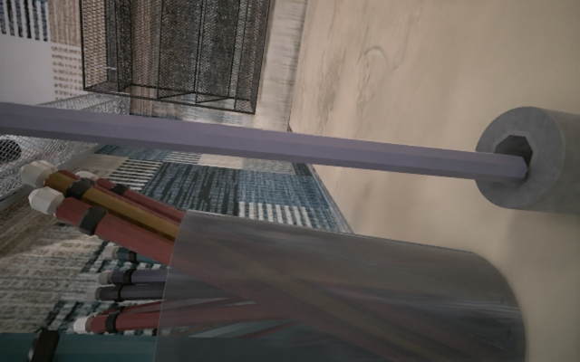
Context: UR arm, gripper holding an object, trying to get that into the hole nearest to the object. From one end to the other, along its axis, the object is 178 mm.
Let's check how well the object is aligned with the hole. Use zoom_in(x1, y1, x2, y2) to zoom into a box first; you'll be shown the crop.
zoom_in(390, 80, 580, 270)
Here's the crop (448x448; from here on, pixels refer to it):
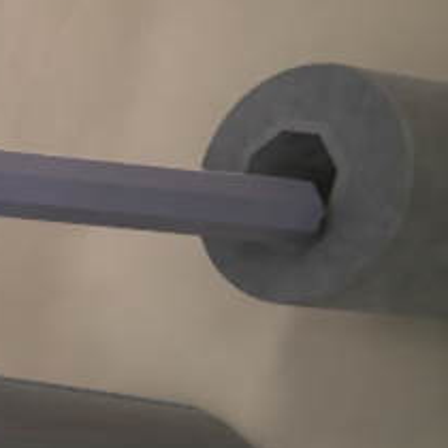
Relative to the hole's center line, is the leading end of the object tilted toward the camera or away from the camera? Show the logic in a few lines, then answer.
Leading end at (300, 212)
20 mm back along its center line: (123, 194)
If it were straight, that would be at (133, 191)
The difference has a component of 9.8 px away from the camera
At about 6.29 px/mm, that's 9.8 / 6.29 = 1.6 mm
Its back end leans asin(1.6 / 20) = 5° that way, so its leading end points toward the camera
Answer: Toward
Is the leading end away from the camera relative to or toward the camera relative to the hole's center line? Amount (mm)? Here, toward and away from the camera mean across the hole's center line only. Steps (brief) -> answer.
Leading end at (300, 212), hole at (285, 184)
Gap along the axis ≈ 1.4 mm
Pushed straight in, it lands at (311, 213)
Its miss has a component of 32.7 px toward the camera
Scale that way ≈ 7.93 px/mm
Offset = 32.7 / 7.93 = 4.1 mm
Answer: Toward, 4.1 mm
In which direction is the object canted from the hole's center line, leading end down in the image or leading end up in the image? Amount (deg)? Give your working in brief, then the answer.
Leading end at (300, 212)
20 mm back along its center line: (123, 194)
If it were straight, that would be at (133, 191)
The difference has a component of 4.7 px down in the image
At about 9.83 px/mm, that's 4.7 / 9.83 = 0.5 mm
Its back end leans asin(0.5 / 20) = 1° that way, so its leading end points up in the image
Answer: Up, 1°
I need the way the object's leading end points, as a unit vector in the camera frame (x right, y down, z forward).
[0.99, 0.09, 0.10]
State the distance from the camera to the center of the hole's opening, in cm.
10.1 cm
